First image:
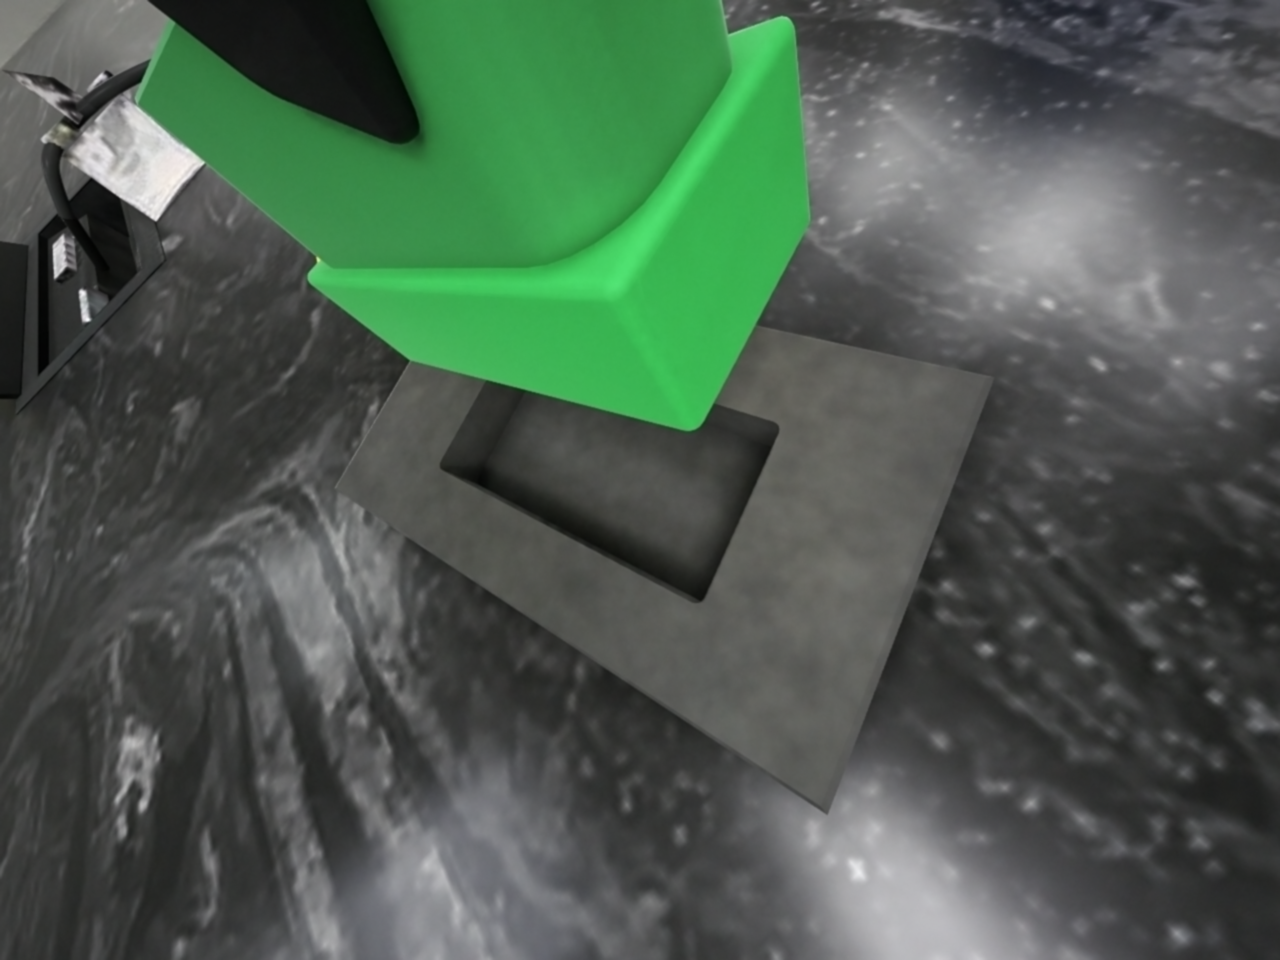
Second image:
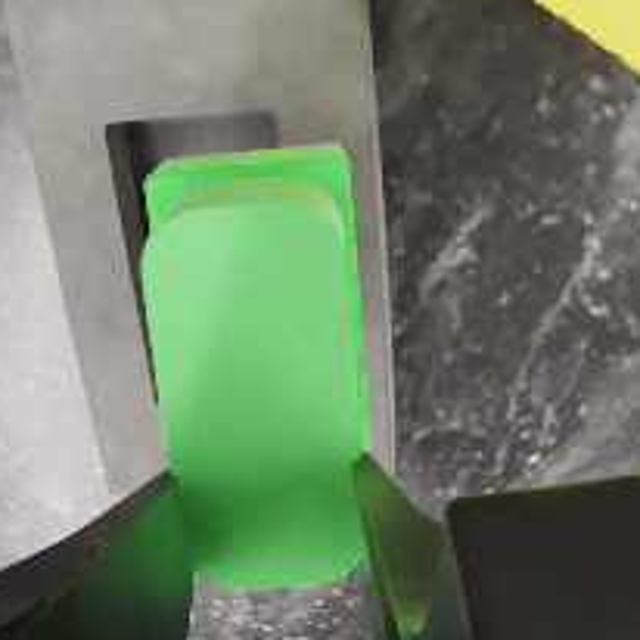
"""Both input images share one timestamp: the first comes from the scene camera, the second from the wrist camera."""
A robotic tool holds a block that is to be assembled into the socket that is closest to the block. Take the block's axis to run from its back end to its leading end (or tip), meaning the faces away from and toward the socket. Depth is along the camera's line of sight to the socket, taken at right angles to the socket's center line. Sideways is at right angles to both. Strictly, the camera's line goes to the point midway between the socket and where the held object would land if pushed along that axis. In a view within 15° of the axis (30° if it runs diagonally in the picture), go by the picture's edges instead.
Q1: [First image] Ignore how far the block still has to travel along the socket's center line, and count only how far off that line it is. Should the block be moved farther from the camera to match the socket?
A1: No

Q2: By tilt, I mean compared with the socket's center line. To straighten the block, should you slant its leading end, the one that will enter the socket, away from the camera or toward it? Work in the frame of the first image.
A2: away

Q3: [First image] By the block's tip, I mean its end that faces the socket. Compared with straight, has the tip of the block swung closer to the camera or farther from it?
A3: closer

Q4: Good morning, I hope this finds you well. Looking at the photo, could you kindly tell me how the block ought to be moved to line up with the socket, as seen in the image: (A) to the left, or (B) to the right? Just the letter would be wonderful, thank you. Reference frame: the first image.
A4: A

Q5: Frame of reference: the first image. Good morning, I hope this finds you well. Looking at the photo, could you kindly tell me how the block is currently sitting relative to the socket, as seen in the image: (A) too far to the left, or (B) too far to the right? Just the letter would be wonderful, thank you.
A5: B
